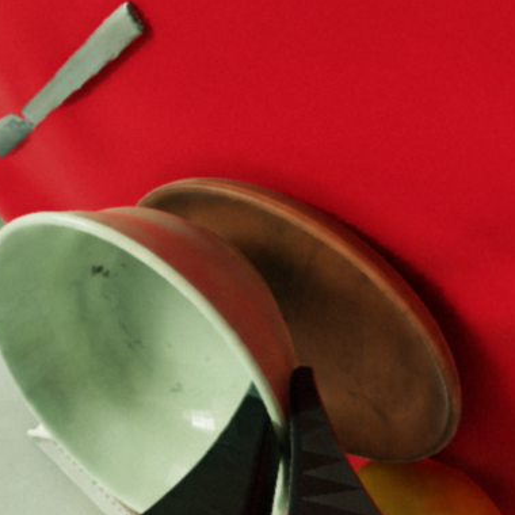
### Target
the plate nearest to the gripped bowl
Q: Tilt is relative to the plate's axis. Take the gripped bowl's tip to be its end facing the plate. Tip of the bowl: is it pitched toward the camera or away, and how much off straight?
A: Away, 16°

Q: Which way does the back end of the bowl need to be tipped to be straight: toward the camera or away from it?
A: The back end needs to be tipped away from the camera.

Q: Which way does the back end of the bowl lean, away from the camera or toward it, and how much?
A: Toward the camera, 16 degrees.

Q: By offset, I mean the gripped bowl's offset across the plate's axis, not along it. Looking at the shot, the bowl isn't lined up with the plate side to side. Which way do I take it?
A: Right

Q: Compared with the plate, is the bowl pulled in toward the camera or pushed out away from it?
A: Pulled in

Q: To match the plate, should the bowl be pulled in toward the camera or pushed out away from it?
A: Pushed out

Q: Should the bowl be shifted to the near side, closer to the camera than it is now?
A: No
